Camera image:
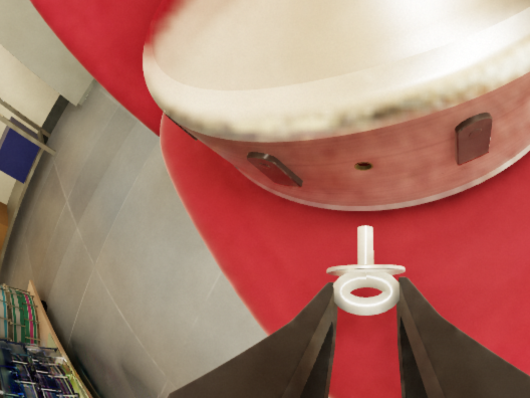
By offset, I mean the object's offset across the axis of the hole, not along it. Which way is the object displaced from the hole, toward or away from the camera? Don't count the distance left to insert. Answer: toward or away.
toward
